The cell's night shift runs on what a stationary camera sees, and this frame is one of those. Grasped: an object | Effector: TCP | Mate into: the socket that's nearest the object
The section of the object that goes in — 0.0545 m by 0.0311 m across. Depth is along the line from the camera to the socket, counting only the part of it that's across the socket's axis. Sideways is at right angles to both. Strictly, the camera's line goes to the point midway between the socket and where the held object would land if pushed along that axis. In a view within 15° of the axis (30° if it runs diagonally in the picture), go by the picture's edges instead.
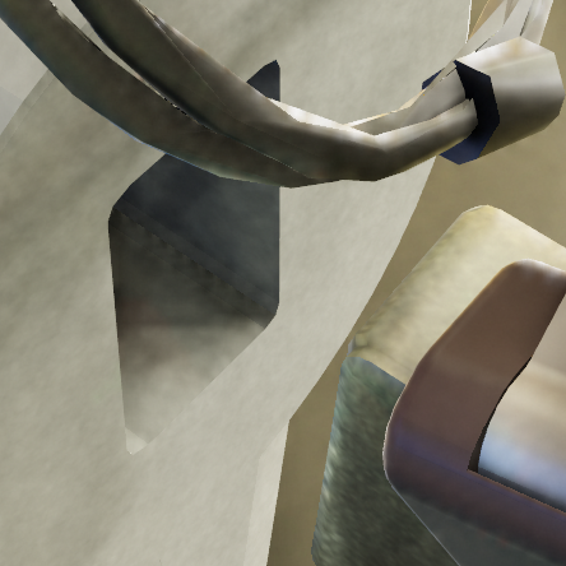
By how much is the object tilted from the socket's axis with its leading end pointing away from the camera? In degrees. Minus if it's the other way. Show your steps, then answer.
Leading end at (378, 384)
10 mm back along its center line: (443, 424)
If it were straight, that would be at (440, 426)
The difference has a component of 1.7 px further from the camera
At about 2.38 px/mm, that's 1.7 / 2.38 = 0.7 mm
Its tail end leans asin(0.7 / 10) = 4° that way, so its leading end points nearer to the camera
Answer: -4

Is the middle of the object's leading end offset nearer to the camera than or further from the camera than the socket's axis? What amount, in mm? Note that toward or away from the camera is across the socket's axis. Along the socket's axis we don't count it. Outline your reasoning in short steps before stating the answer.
Leading end at (378, 384), socket at (201, 266)
Gap along the axis ≈ 29.0 mm
Pushed straight in, it lands at (209, 271)
Its miss has a component of 10.4 px further from the camera
Scale that way ≈ 3.05 px/mm
Offset = 10.4 / 3.05 = 3.4 mm
Answer: 3.4 mm further

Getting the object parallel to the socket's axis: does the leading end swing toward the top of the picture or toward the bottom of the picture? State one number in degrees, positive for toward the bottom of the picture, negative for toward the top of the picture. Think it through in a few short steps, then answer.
Leading end at (378, 384)
10 mm back along its center line: (443, 424)
If it were straight, that would be at (440, 426)
The difference has a component of 2.7 px toward the top of the picture
At about 7.78 px/mm, that's 2.7 / 7.78 = 0.3 mm
Its tail end leans asin(0.3 / 10) = 2° that way, so its leading end points toward the bottom of the picture
Answer: -2

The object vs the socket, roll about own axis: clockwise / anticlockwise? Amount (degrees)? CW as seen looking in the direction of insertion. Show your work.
Across its leading end, its midline runs from (313, 459) to (439, 313)
Matched to the socket, that would run from (313, 462) to (440, 311)
So it's rolled about 2° clockwise
Answer: 2° clockwise

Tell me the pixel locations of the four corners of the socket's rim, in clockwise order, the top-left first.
(106, 205), (280, 51), (279, 316), (128, 463)

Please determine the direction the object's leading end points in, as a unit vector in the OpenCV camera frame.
[-0.78, -0.45, 0.43]
